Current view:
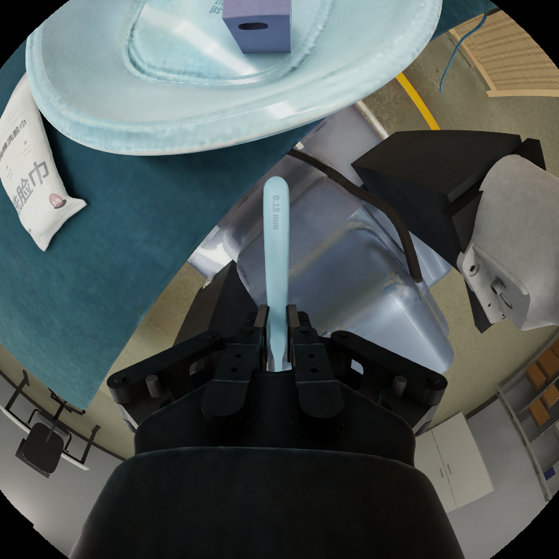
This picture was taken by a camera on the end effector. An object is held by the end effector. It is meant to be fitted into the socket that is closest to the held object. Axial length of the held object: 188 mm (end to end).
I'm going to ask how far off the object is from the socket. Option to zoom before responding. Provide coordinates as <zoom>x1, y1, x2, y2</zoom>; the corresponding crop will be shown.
<zoom>70, 0, 390, 320</zoom>
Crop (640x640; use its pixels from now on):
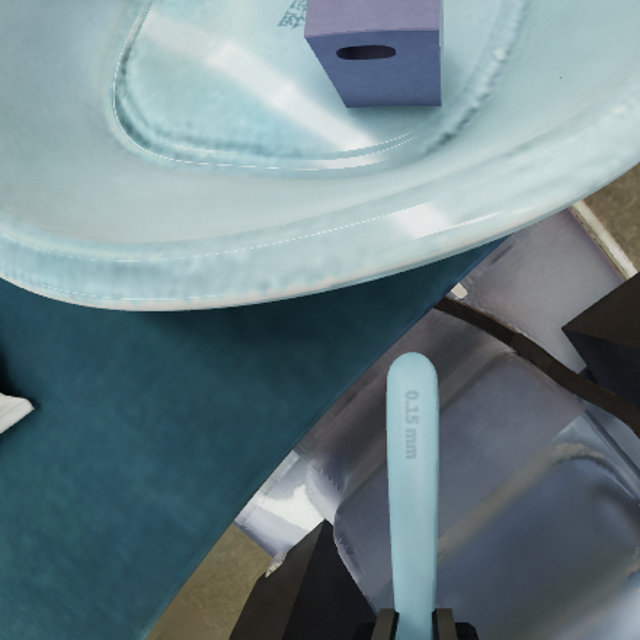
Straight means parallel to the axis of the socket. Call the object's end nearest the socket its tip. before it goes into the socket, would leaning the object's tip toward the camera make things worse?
no
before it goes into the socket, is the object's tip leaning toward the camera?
no
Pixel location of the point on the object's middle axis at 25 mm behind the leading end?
[411, 435]
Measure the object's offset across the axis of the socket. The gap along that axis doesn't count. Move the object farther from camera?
No
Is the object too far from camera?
Yes
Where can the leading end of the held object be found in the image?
[412, 352]
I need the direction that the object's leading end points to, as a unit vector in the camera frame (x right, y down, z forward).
[0.02, -0.96, -0.28]
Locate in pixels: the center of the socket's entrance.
[366, 52]
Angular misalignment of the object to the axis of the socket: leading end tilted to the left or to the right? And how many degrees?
0°
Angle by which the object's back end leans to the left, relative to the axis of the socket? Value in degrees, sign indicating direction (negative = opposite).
0
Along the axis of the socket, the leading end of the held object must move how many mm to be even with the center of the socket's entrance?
94.7 mm
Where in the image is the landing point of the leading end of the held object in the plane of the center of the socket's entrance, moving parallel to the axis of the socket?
[423, 59]
